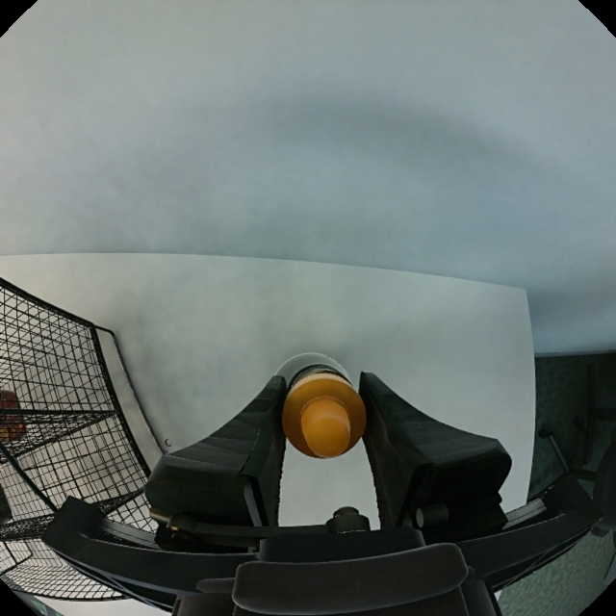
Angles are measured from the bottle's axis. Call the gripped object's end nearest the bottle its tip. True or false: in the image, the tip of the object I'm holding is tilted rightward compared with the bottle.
True
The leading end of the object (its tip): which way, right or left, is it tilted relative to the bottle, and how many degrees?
Right, 5°
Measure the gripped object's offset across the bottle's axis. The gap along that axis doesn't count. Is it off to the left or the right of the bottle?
left
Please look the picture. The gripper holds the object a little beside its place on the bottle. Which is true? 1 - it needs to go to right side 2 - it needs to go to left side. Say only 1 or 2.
1
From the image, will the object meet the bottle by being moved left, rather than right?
No
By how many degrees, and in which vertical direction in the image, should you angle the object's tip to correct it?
5° down
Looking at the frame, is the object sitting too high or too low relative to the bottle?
Too low
